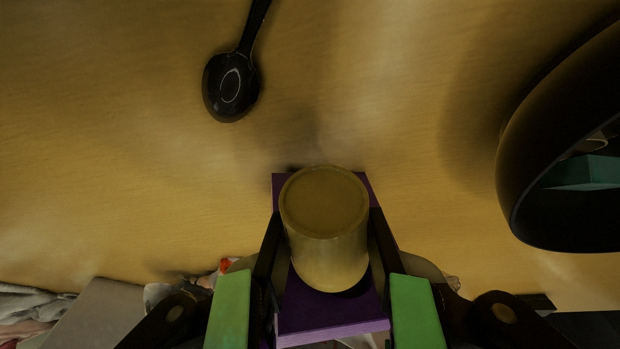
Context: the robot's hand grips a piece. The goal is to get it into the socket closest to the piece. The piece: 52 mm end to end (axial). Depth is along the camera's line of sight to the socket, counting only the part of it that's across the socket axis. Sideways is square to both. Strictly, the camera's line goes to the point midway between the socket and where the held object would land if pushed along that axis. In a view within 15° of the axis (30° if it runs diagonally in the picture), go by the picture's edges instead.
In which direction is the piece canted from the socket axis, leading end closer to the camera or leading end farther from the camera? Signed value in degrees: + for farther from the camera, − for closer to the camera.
+8.2

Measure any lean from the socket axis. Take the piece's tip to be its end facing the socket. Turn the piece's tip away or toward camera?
toward

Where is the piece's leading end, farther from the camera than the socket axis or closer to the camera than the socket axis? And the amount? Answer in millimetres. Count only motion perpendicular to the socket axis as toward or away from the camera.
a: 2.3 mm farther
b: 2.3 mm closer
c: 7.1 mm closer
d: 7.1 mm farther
c

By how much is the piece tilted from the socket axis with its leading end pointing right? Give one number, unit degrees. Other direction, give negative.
+12.1

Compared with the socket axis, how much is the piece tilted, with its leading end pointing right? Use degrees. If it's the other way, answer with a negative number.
+12.1

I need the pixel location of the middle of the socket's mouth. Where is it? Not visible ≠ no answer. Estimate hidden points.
(340, 254)

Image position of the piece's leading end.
(328, 248)

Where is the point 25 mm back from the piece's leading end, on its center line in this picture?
(326, 226)

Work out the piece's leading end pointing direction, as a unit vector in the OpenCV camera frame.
[0.12, 0.68, 0.73]

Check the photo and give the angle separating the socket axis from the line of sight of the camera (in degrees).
28.5

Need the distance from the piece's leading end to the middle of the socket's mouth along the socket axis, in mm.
12.1

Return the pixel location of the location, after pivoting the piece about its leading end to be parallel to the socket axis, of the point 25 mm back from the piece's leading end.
(338, 226)

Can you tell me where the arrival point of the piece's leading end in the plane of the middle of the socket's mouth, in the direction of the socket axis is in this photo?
(325, 257)
